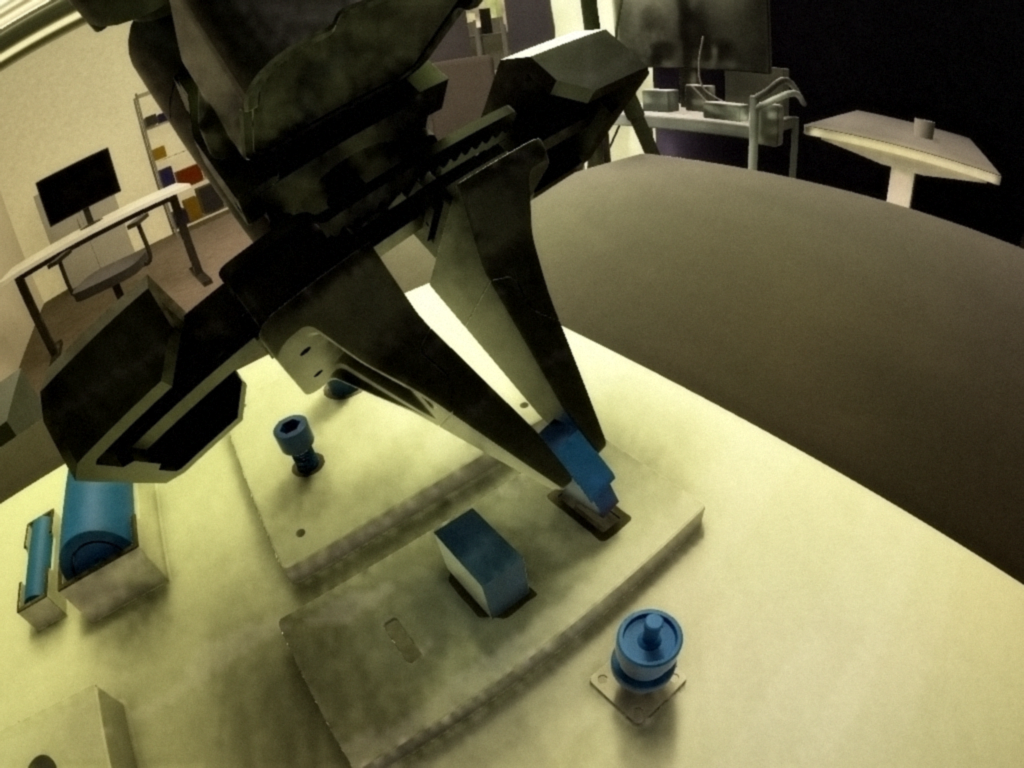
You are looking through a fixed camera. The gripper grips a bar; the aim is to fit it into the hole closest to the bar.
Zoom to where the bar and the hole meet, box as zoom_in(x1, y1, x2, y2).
zoom_in(490, 380, 680, 570)
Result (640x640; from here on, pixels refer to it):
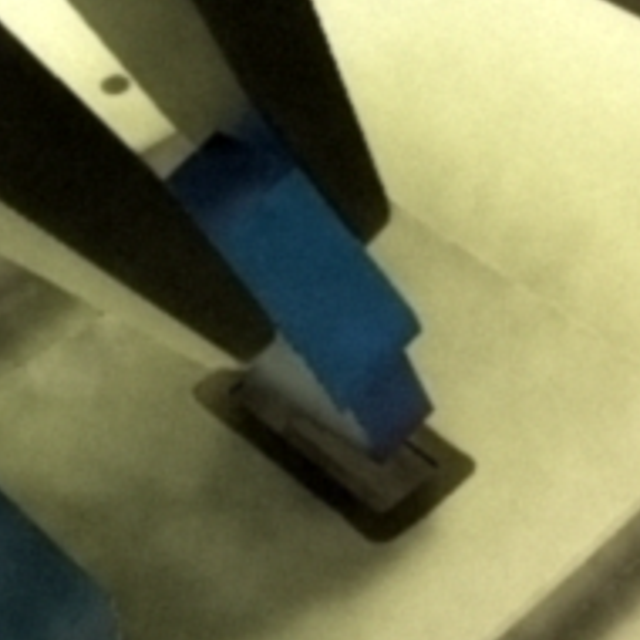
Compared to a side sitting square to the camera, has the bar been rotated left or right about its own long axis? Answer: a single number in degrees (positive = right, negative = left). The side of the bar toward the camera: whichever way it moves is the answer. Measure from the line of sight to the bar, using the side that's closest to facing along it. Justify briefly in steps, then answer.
Across its lower end, its midline runs from [308, 422] to [360, 368]
Square to the camera, that would run from [300, 414] to [368, 375]
So it's rolled about 23° right
Answer: 23
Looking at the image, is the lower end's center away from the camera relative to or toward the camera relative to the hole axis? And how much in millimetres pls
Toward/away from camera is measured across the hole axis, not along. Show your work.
Lower end at [334, 395], hole at [332, 428]
Gap along the axis ≈ 3.8 mm
Pushed straight in, it lands at [334, 423]
Its miss has a component of 5.3 px away from the camera
Scale that way ≈ 8.84 px/mm
Offset = 5.3 / 8.84 = 0.6 mm
Answer: away, 0.6 mm
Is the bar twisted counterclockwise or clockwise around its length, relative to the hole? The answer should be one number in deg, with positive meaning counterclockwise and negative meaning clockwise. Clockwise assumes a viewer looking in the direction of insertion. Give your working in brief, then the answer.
Across its lower end, its midline runs from [308, 422] to [360, 368]
Matched to the hole, that would run from [308, 421] to [360, 368]
So it's rolled about 0°
Answer: 0
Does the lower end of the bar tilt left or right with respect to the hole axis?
right
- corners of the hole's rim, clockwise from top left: [225, 391], [287, 347], [443, 465], [380, 516]
